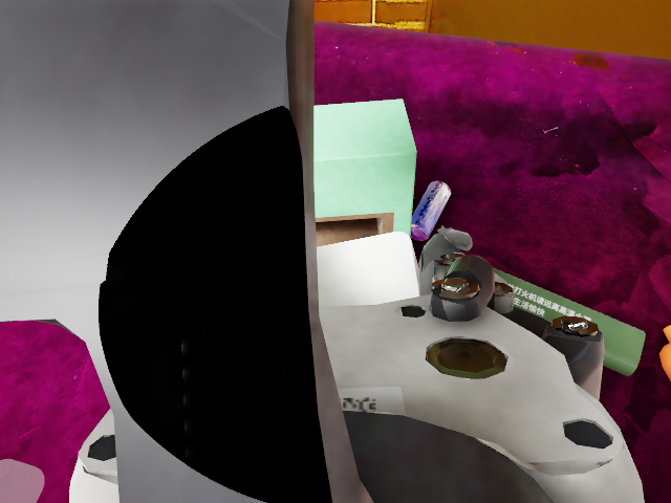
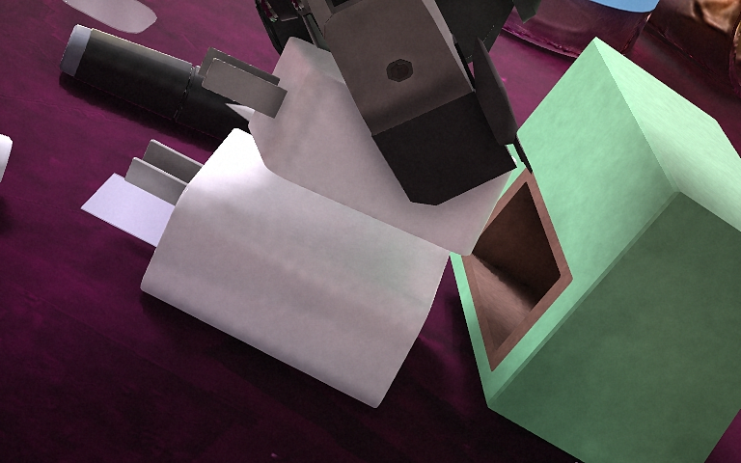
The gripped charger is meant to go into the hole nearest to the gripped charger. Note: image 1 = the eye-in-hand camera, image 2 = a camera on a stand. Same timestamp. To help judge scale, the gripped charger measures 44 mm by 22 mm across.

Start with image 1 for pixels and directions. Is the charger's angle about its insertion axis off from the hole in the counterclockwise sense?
Yes.
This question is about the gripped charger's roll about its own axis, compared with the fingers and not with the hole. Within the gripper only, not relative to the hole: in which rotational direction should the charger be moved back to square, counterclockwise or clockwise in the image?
Clockwise
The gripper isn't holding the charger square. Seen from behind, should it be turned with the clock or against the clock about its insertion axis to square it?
It should be turned with the clock.
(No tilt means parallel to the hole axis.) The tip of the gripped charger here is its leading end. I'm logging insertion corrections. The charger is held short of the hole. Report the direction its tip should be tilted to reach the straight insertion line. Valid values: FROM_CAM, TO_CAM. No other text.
FROM_CAM
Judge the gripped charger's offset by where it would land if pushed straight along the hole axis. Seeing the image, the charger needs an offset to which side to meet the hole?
The left
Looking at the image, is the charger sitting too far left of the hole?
No
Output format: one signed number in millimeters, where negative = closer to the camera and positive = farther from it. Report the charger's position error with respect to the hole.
-14
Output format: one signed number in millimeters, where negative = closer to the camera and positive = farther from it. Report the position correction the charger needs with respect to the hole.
14
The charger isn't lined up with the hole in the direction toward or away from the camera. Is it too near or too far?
Too near
